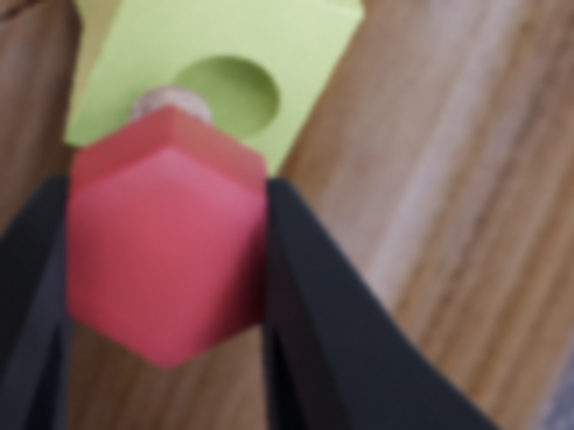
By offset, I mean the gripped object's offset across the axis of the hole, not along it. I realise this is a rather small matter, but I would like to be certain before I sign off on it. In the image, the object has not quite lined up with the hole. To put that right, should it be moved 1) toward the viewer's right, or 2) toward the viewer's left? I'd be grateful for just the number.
1

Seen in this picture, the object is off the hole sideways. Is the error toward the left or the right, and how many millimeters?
Toward the left, 7.8 mm

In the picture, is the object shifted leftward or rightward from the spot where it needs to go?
It's shifted leftward.

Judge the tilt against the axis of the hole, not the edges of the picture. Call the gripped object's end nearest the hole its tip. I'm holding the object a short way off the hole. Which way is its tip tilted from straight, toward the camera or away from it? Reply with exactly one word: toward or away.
away
